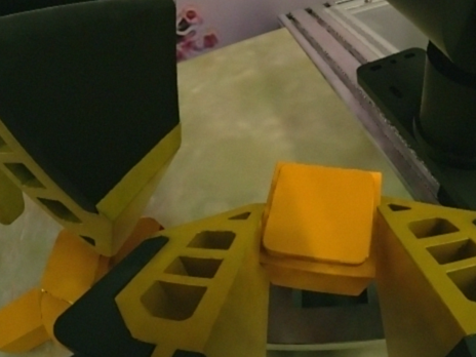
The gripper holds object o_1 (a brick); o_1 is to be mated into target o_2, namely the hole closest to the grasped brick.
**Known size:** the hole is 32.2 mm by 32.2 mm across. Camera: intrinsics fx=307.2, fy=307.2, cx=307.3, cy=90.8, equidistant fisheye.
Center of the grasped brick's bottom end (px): (321, 251)
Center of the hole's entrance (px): (329, 271)
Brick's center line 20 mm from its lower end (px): (321, 236)
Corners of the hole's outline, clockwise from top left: (293, 241), (363, 235), (370, 302), (291, 307)
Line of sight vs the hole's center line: 18 degrees
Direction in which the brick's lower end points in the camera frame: [0.04, 0.71, 0.71]
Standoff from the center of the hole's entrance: 20.2 mm
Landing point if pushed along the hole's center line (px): (326, 267)
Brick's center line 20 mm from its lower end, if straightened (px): (314, 230)
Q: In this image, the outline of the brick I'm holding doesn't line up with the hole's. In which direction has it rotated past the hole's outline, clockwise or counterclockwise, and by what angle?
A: Clockwise, 10°.
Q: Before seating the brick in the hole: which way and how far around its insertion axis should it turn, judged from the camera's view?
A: counterclockwise 10°
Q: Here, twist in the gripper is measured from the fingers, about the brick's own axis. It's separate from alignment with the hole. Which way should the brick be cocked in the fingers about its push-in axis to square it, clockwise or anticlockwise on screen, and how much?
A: anticlockwise, 11°
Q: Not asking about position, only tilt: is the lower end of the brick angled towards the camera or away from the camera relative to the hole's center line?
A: Away
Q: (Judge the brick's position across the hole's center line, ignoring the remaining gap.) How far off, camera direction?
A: 2.1 mm too far from the camera.
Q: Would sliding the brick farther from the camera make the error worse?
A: Yes
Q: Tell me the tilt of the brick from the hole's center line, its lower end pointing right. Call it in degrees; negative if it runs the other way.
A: -4
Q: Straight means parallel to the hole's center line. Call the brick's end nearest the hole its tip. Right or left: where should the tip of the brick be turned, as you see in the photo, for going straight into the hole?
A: right
